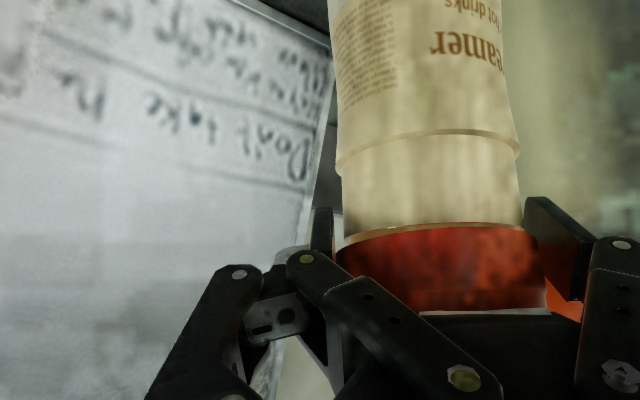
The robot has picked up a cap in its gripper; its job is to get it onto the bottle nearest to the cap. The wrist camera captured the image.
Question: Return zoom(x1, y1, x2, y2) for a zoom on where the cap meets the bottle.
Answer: zoom(200, 30, 570, 400)
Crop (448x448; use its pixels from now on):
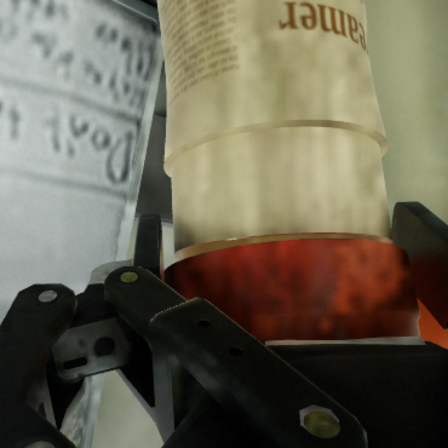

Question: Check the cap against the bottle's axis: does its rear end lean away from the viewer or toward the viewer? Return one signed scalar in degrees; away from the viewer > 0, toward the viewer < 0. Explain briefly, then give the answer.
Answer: If it were straight, the cap would be seen about 84° from end-on
It's seen about 79° from end-on
Its rear end leans 84 - 79 = 5° toward the viewer, so its leading end points away from the viewer
=> -5

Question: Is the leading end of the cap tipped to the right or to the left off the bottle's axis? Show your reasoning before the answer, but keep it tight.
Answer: Leading end at (278, 269)
20 mm back along its center line: (286, 333)
If it were straight, that would be at (284, 333)
The difference has a component of 2.0 px to the right
At about 3.37 px/mm, that's 2.0 / 3.37 = 0.6 mm
Its rear end leans asin(0.6 / 20) = 2° that way, so its leading end points to the left
=> left
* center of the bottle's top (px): (276, 252)
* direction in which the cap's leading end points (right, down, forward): [-0.03, -0.94, 0.33]
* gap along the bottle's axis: 5.9 mm
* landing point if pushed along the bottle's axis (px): (276, 250)
